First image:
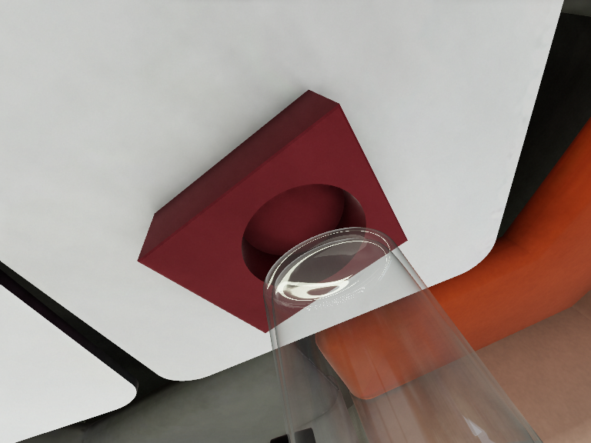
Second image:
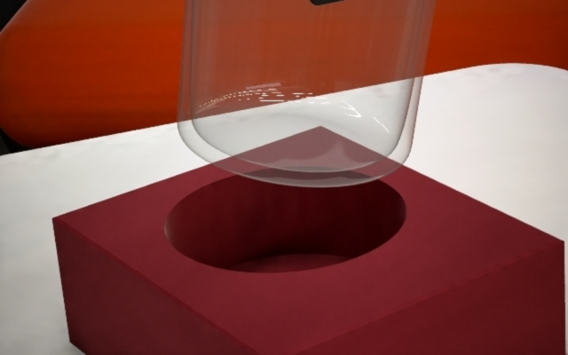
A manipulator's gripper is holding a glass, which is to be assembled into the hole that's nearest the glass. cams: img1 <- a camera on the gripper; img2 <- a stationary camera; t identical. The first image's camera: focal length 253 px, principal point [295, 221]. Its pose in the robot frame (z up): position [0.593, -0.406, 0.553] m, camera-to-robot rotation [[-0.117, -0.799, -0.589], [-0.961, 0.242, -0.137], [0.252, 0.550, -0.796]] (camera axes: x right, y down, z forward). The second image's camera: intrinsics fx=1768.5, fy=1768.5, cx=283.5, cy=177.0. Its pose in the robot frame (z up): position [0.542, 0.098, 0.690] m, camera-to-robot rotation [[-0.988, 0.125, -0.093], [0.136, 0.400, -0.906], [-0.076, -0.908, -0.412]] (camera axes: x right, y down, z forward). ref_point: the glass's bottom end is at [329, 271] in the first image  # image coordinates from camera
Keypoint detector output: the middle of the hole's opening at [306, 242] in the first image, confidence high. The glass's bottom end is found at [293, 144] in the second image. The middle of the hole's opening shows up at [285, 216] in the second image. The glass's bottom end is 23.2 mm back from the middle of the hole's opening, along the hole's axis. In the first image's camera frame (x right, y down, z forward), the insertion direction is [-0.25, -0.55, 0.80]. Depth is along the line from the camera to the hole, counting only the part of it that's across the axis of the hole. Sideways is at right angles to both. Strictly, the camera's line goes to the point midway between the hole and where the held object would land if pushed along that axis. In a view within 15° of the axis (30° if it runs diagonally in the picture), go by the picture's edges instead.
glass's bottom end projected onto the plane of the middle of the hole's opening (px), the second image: [298, 207]
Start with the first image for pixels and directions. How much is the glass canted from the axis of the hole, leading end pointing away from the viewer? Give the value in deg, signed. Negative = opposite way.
-10
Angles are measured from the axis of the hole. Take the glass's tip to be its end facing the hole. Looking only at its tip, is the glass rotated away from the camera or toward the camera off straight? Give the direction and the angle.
Toward the camera, 10°
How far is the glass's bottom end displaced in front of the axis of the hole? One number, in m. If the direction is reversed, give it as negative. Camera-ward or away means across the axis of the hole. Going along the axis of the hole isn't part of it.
-0.006
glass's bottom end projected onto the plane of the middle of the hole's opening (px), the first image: [316, 246]
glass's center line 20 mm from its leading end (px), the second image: [299, 87]
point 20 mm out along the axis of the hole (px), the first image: [317, 264]
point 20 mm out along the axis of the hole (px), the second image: [280, 161]
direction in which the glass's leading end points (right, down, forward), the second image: [-0.11, 0.91, 0.40]
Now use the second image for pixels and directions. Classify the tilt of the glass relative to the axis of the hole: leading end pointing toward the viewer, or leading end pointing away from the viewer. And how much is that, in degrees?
0°
